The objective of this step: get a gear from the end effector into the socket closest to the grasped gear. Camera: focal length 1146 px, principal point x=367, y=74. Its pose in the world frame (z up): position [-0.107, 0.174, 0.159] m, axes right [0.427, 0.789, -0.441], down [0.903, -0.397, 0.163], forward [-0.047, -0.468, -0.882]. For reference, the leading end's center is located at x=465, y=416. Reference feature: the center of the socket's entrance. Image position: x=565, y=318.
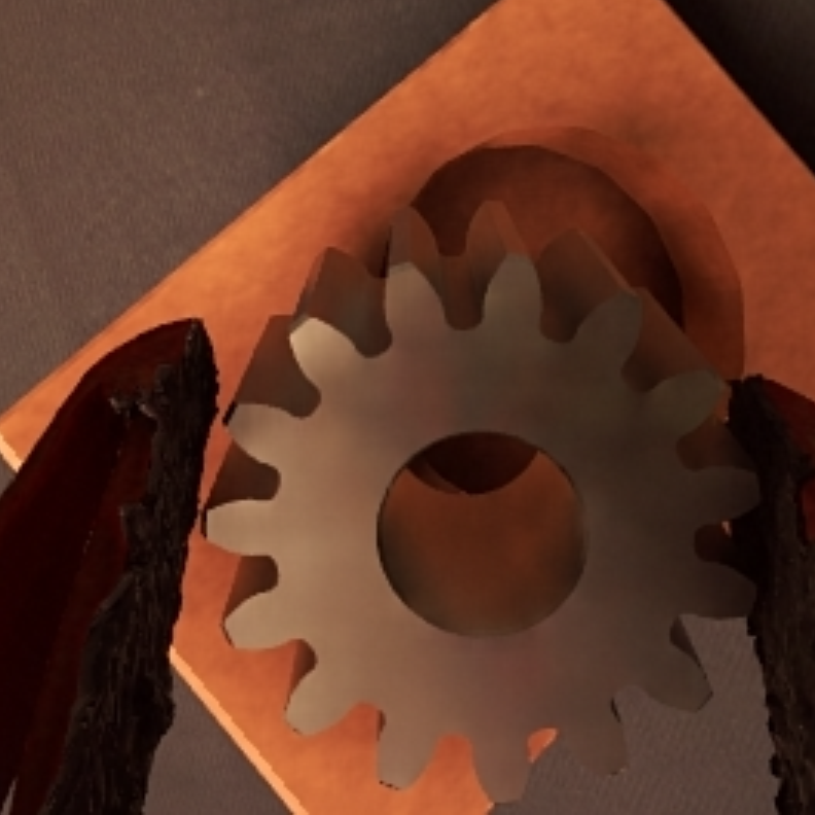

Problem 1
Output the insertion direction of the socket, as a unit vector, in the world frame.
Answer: [0.06, -0.68, -0.73]

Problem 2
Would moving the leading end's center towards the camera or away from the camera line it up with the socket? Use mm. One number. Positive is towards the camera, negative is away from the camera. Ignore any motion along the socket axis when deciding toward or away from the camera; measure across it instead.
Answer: -13.4

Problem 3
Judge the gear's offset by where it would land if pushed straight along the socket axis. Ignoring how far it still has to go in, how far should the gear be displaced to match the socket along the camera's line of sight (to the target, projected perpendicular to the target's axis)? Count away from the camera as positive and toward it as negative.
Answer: +13.4 mm

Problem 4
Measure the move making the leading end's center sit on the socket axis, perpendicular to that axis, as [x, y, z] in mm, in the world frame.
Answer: [-1.6, 12.6, -11.8]

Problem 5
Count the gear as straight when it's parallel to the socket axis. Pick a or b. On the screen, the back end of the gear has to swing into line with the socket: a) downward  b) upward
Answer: b

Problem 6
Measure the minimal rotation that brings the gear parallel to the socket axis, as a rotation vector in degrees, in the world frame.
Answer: [-18, -7, 5]

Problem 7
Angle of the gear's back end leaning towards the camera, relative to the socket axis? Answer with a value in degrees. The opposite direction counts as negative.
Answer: 10.8
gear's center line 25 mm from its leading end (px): x=482, y=534
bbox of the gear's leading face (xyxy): [250, 201, 685, 629]
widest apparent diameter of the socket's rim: 400 px
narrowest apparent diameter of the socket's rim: 367 px
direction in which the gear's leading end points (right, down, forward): [0.04, -0.06, 1.00]
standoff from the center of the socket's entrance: 11.4 mm
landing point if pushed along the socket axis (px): x=436, y=407
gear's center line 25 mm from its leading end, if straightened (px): x=554, y=444
